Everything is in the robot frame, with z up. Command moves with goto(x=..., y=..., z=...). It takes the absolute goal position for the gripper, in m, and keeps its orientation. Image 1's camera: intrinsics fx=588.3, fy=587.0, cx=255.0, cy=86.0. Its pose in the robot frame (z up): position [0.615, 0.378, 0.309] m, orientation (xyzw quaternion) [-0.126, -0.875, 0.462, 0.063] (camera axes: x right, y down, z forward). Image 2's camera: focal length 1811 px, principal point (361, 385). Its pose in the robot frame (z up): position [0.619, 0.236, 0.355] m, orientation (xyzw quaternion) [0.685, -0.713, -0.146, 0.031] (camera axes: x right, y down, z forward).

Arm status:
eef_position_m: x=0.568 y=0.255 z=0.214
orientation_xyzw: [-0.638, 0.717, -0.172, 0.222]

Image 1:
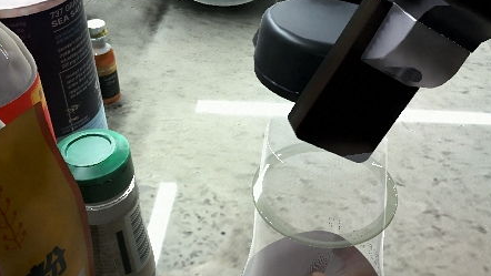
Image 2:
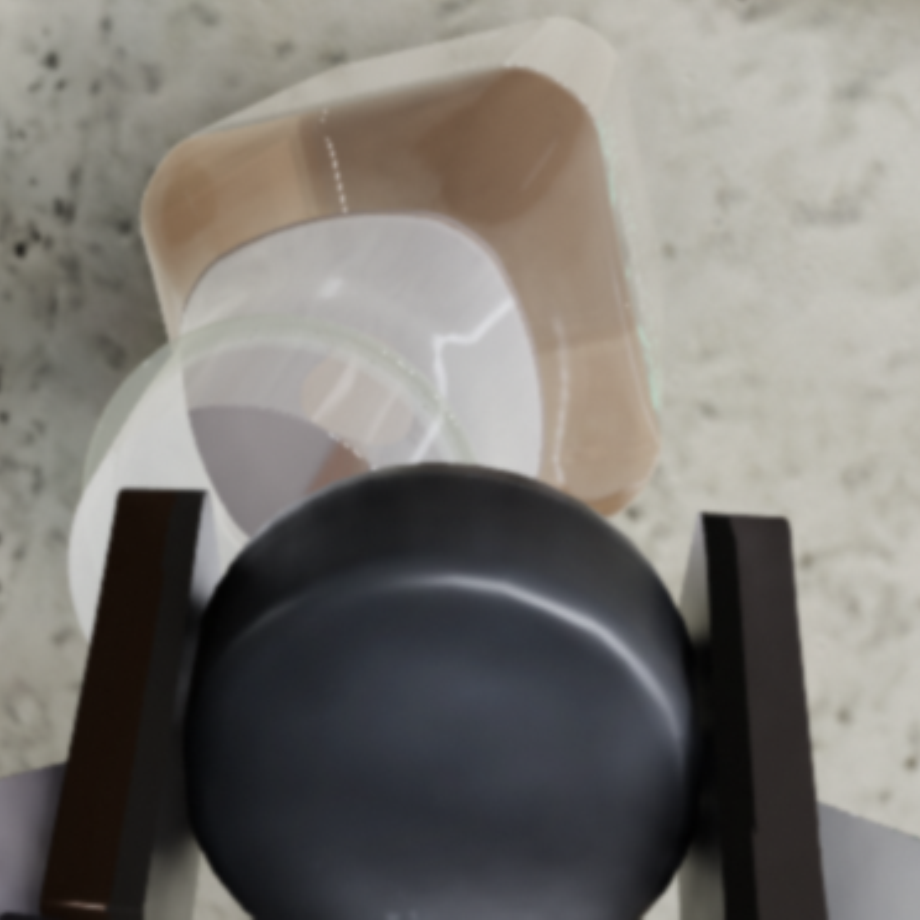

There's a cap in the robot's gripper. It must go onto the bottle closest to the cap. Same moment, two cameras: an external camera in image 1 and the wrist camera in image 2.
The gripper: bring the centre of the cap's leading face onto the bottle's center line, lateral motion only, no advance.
goto(x=0.574, y=0.272, z=0.214)

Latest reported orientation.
[-0.638, 0.717, -0.172, 0.222]
